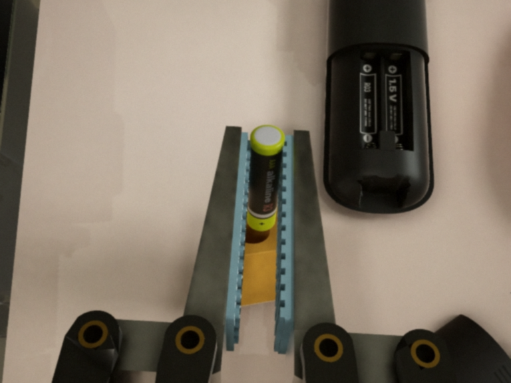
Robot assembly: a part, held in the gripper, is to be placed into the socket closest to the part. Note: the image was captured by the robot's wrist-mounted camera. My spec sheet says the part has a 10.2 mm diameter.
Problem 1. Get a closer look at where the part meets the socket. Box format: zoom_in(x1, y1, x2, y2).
zoom_in(190, 150, 340, 300)
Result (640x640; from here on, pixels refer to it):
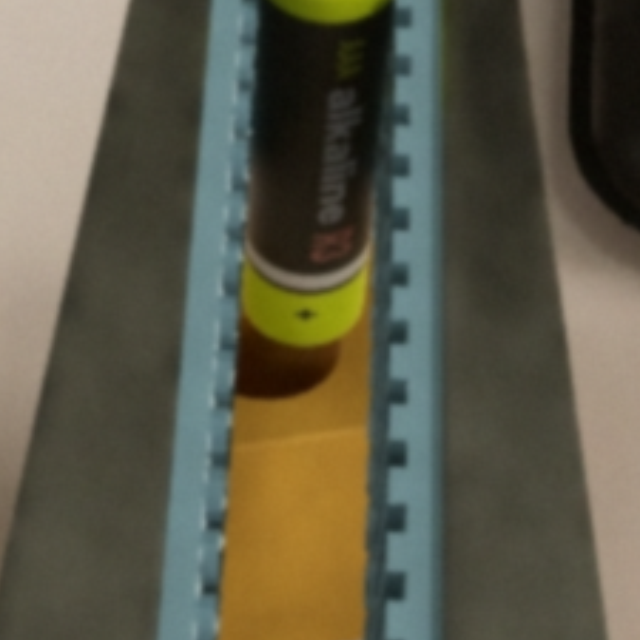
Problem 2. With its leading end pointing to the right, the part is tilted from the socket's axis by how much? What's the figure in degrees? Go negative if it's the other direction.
0
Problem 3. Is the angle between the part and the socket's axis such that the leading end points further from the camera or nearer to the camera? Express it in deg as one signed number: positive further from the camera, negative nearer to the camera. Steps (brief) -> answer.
If it were straight, the part would be seen about 46° from end-on
It's seen about 35° from end-on
Its back end leans 46 - 35 = 11° nearer to the camera, so its leading end points further from the camera
Answer: +11
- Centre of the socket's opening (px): (263, 343)
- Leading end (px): (301, 306)
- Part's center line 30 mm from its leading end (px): (320, 73)
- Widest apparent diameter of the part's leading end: 119 px
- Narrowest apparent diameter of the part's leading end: 96 px
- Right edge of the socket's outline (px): (340, 348)
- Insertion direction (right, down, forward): [-0.05, 0.76, 0.65]
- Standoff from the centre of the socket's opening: 4.6 mm
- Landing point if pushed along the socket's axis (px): (298, 344)
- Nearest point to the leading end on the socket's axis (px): (266, 305)
